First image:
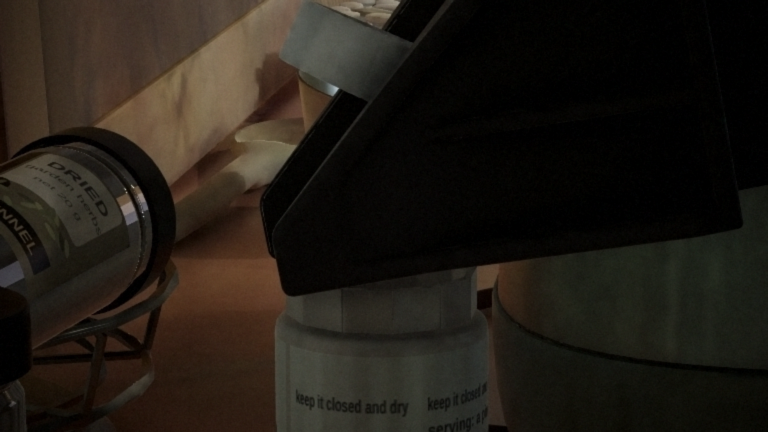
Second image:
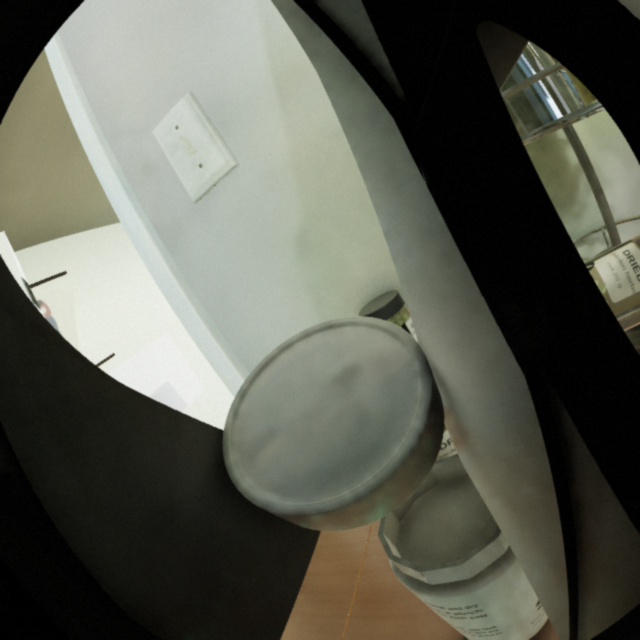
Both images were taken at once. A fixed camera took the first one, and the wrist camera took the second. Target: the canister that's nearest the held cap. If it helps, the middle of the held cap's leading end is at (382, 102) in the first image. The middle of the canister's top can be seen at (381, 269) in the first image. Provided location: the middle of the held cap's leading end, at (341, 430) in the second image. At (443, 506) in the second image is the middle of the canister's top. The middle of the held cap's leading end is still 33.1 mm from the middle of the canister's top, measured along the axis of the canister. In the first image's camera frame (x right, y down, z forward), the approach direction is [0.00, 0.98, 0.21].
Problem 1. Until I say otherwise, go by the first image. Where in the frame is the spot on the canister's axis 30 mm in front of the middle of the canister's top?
(381, 111)

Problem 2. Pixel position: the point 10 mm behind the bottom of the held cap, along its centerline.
(404, 52)

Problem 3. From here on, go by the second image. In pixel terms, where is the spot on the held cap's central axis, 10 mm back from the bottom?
(318, 405)

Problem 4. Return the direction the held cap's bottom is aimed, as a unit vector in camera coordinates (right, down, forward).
[0.46, 0.69, 0.56]

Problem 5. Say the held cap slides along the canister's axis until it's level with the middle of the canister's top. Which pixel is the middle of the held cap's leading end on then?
(408, 520)

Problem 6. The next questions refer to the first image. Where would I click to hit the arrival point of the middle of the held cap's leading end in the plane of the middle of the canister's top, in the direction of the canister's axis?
(383, 280)

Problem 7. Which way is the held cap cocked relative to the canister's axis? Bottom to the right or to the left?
Left

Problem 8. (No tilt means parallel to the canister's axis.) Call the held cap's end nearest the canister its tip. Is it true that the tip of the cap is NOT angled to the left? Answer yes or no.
no

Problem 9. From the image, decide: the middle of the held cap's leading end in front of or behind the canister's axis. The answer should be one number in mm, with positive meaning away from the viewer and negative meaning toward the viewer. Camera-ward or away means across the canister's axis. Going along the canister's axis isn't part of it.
-9.3

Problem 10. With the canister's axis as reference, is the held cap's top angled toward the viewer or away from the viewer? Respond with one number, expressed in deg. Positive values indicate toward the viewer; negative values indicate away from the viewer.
-7

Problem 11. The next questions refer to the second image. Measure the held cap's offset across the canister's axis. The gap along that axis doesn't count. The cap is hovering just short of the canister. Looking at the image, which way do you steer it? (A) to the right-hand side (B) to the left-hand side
A

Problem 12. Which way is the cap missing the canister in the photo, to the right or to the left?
It's missing it to the left.
